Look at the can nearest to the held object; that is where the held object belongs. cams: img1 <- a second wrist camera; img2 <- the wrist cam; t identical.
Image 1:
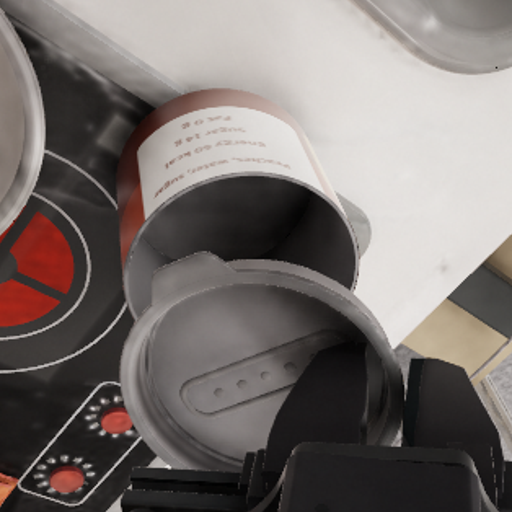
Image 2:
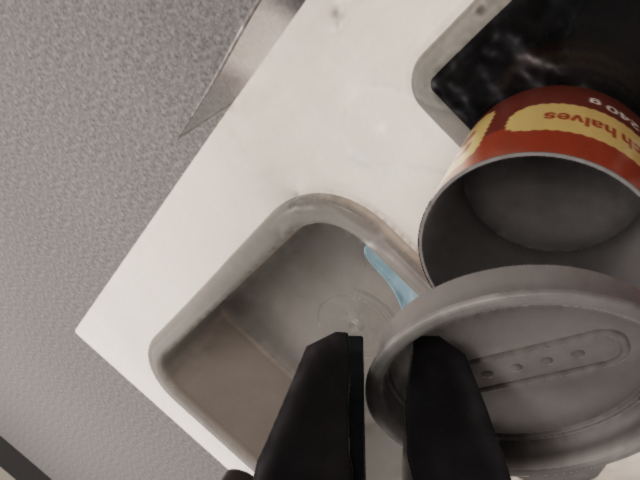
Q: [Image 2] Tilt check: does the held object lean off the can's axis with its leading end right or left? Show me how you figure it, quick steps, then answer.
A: Leading end at (515, 362)
10 mm back along its center line: (523, 401)
If it were straight, that would be at (508, 395)
The difference has a component of 16.0 px right
At about 5.19 px/mm, that's 16.0 / 5.19 = 3.1 mm
Its rear end leans asin(3.1 / 10) = 18° that way, so its leading end points left
=> Left
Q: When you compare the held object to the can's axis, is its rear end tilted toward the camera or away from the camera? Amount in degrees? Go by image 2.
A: Away, 7 degrees
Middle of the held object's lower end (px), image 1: (267, 372)
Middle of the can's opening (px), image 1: (244, 279)
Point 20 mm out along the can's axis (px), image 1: (257, 323)
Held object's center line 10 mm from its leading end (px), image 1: (260, 397)
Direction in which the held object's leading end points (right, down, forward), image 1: [0.09, -0.56, 0.82]
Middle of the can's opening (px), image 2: (532, 260)
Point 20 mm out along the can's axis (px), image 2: (523, 305)
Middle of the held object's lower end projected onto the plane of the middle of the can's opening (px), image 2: (535, 262)
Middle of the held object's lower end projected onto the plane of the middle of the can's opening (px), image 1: (241, 278)
